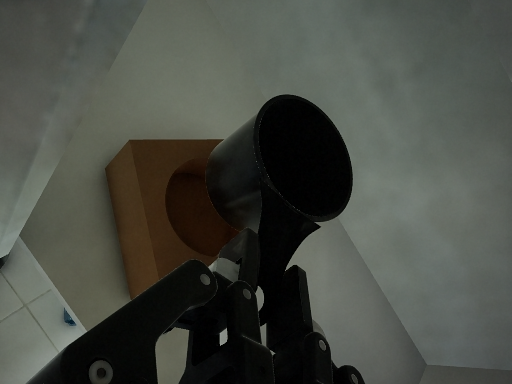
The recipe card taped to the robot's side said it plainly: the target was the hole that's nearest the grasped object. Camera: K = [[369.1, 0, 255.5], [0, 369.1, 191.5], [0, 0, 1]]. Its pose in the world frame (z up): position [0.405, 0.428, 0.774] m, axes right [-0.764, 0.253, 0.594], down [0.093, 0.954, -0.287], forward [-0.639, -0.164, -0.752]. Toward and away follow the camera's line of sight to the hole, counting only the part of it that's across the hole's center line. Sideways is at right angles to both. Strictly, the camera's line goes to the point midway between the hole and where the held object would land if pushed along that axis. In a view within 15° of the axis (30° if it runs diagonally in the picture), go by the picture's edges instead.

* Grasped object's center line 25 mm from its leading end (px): (270, 175)

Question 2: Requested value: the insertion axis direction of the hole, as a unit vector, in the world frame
[0.00, 0.00, -1.00]
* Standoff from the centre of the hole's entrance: 25.4 mm
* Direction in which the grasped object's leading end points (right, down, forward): [-0.59, 0.28, 0.75]

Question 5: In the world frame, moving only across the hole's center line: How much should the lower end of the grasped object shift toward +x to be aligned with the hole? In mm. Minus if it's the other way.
14.8

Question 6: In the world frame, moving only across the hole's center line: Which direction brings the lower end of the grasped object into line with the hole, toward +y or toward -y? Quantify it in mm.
+y, 5.4 mm

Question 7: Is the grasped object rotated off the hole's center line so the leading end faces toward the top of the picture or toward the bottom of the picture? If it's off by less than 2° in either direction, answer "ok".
ok

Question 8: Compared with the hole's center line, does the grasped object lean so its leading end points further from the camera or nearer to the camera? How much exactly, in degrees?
0°

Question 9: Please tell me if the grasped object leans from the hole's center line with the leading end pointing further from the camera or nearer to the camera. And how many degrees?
0°
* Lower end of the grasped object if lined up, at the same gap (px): (232, 195)
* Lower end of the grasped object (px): (247, 186)
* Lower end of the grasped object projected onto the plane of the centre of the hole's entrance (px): (228, 196)

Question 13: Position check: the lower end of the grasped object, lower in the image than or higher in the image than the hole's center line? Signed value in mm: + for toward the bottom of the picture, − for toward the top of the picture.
-1.0

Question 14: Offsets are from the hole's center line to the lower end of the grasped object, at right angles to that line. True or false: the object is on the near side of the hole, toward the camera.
False

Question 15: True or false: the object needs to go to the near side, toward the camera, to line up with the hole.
True
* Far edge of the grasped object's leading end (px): (278, 170)
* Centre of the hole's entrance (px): (213, 205)
